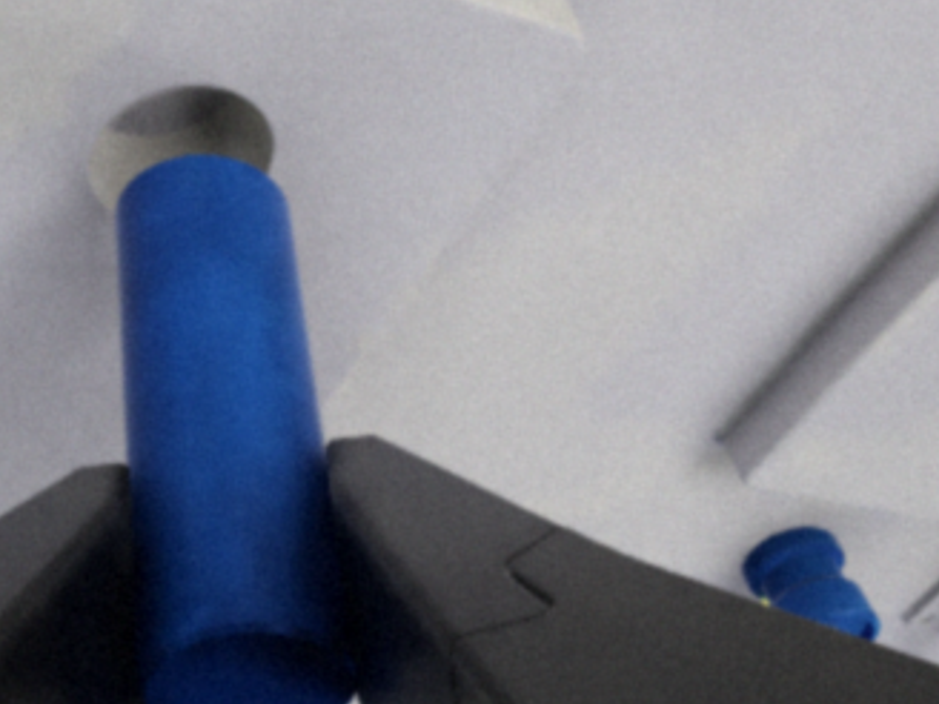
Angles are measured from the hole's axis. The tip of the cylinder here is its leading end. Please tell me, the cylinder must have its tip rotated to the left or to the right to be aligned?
To the left.
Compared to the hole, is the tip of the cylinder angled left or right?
Right.
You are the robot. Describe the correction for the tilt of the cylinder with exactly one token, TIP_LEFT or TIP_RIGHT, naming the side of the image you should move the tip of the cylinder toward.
TIP_LEFT
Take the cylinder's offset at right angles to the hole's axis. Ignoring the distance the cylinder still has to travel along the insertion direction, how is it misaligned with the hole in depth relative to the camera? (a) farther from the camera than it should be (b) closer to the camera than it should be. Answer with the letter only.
b
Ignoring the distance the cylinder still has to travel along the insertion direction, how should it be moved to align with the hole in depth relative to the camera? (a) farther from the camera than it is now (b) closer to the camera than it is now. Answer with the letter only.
a
